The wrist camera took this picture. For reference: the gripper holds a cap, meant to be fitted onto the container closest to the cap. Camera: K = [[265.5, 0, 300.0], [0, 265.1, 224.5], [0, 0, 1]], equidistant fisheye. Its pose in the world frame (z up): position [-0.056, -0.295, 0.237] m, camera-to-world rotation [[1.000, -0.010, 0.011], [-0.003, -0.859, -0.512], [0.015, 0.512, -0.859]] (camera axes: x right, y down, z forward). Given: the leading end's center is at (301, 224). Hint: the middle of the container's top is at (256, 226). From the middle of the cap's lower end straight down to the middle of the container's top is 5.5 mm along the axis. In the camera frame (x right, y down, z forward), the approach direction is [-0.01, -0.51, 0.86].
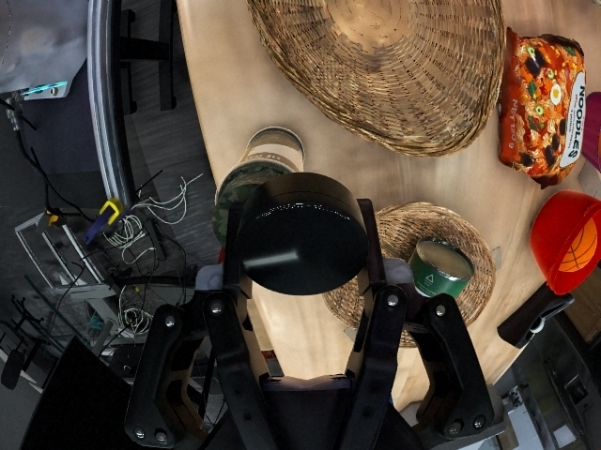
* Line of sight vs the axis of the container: 32.2 degrees
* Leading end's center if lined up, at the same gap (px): (255, 233)
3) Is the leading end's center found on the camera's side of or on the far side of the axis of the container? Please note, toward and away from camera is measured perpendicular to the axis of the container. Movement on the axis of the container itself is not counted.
Camera's side
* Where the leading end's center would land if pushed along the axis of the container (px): (301, 217)
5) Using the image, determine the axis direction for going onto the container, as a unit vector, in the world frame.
[0.00, 0.00, -1.00]
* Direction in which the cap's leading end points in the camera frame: [0.00, -0.64, 0.77]
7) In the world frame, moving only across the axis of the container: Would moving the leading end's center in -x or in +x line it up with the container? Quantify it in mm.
-x, 20 mm
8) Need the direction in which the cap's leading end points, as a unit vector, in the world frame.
[0.01, 0.16, -0.99]
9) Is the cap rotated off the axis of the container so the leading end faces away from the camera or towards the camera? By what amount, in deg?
Towards, 9.1 degrees
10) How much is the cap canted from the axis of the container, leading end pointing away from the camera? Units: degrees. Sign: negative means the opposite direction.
-9.1
